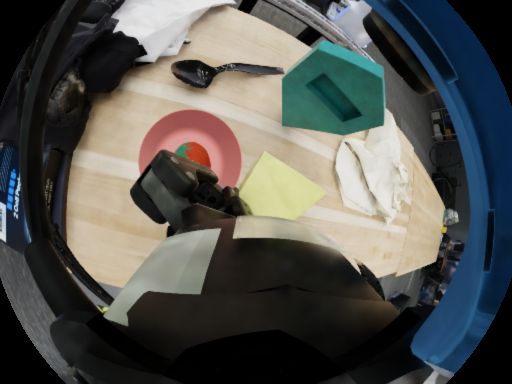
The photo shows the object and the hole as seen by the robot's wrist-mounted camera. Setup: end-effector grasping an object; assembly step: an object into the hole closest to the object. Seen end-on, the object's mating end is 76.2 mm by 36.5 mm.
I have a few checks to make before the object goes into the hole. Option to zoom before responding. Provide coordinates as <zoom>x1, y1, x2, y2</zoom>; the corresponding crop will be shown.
<zoom>180, 0, 420, 240</zoom>
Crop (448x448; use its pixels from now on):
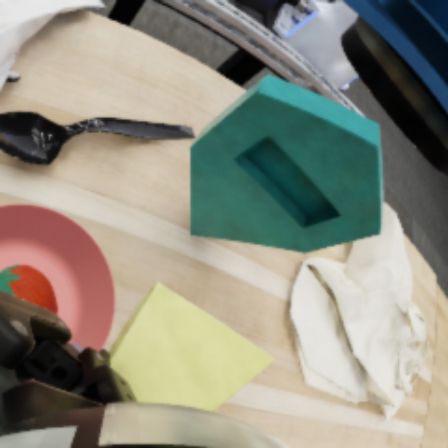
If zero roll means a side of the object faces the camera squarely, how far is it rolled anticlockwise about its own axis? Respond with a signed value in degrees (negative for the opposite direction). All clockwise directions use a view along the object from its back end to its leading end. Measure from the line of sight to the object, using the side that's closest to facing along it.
-18
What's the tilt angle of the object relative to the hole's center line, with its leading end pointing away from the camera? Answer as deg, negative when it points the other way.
3
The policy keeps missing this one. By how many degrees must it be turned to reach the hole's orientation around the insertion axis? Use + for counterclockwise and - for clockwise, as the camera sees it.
-11°
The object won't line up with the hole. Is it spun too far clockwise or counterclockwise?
It's spun 11° too far counterclockwise.
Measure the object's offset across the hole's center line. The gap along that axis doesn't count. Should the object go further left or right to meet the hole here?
right
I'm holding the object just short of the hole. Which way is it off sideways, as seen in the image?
Left.
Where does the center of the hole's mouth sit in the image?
(288, 186)
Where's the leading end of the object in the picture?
(205, 328)
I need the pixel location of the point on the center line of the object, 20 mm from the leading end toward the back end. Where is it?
(190, 360)
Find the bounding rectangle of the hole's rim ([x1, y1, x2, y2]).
[232, 135, 341, 228]
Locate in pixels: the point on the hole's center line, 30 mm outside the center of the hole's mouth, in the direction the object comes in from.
(277, 215)
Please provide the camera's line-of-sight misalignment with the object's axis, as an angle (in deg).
68
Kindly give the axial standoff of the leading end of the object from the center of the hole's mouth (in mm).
121.7
